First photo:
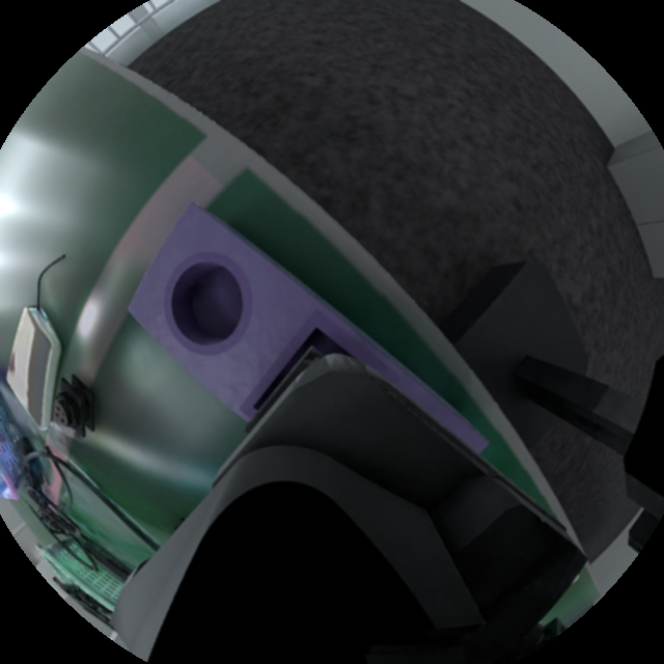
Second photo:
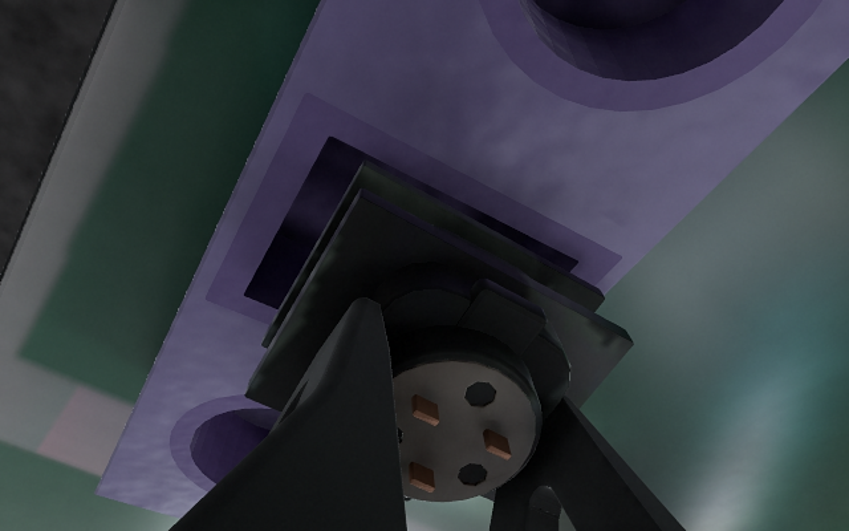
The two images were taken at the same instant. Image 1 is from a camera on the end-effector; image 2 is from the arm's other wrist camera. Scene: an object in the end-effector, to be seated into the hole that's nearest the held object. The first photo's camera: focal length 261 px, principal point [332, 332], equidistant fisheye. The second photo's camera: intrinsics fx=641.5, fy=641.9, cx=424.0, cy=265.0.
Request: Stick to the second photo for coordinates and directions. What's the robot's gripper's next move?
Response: Tilt the object's rear end 4° left and 14° to the far side, pivoting on its leading end. Shift the object 5.3 mm left and 1.4 mm to the near side. Then slide it straight in.

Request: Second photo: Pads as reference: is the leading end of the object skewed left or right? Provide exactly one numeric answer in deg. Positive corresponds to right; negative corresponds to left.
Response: 0
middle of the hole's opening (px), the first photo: [316, 396]
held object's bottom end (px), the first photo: [310, 411]
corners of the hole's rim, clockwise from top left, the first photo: [316, 326], [385, 381], [317, 453], [252, 406]
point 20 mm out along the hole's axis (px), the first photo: [313, 413]
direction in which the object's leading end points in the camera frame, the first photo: [-0.21, -0.24, 0.95]
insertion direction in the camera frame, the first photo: [0.02, -0.13, 0.99]
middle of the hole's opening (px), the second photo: [406, 279]
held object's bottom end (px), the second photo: [431, 312]
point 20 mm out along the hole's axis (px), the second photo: [401, 352]
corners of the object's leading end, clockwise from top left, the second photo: [364, 158], [600, 289], [485, 435], [263, 335]
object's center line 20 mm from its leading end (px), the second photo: [439, 372]
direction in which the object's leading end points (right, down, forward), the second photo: [-0.05, -0.43, 0.90]
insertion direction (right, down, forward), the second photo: [0.02, -0.63, 0.77]
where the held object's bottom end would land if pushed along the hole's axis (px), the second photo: [432, 285]
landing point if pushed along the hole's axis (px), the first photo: [312, 405]

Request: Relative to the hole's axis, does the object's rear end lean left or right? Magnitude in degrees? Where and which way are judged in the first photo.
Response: 14° right
